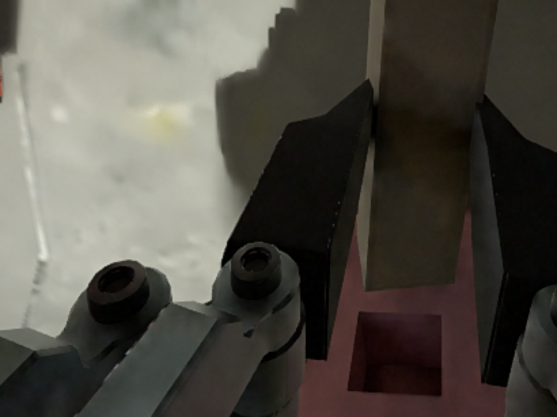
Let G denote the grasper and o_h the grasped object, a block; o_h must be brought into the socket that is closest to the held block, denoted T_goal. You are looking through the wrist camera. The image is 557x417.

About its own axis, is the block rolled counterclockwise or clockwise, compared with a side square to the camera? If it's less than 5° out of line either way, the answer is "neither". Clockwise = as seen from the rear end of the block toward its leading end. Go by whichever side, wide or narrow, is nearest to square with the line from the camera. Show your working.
Across its leading end, its midline runs from (360, 261) to (444, 254)
Square to the camera, that would run from (360, 252) to (446, 263)
So it's rolled about 15° counterclockwise
=> Counterclockwise
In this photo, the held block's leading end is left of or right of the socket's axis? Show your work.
Leading end at (403, 257), socket at (397, 350)
Gap along the axis ≈ 35.3 mm
Pushed straight in, it lands at (409, 338)
Its miss has a component of 13.2 px right
Scale that way ≈ 3.45 px/mm
Offset = 13.2 / 3.45 = 3.8 mm
=> Right
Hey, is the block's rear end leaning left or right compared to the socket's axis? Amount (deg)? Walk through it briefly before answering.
Leading end at (403, 257)
50 mm back along its center line: (420, 87)
If it were straight, that would be at (391, 101)
The difference has a component of 31.7 px right
At about 4.55 px/mm, that's 31.7 / 4.55 = 7.0 mm
Its rear end leans asin(7.0 / 50) = 8° that way, so its leading end points left
=> 8° right
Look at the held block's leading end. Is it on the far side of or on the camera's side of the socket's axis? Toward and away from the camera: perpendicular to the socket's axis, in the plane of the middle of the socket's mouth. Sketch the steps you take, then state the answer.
Leading end at (403, 257), socket at (397, 350)
Gap along the axis ≈ 35.3 mm
Pushed straight in, it lands at (409, 338)
Its miss has a component of 10.8 px away from the camera
Scale that way ≈ 3.55 px/mm
Offset = 10.8 / 3.55 = 3.0 mm
=> Far side
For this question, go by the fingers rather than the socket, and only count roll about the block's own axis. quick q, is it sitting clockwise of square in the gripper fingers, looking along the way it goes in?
no
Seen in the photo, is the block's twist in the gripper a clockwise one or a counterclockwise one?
It's a counterclockwise twist.
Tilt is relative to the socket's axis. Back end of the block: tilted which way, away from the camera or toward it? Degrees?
Away from the camera, 6°
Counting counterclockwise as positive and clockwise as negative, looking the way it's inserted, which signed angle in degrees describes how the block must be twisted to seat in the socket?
-14°
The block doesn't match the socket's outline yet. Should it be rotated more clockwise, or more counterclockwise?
It should be rotated more clockwise.
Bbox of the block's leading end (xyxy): [356, 227, 454, 293]
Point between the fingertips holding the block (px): (424, 87)
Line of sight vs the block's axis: 44°
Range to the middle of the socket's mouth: 17.0 cm
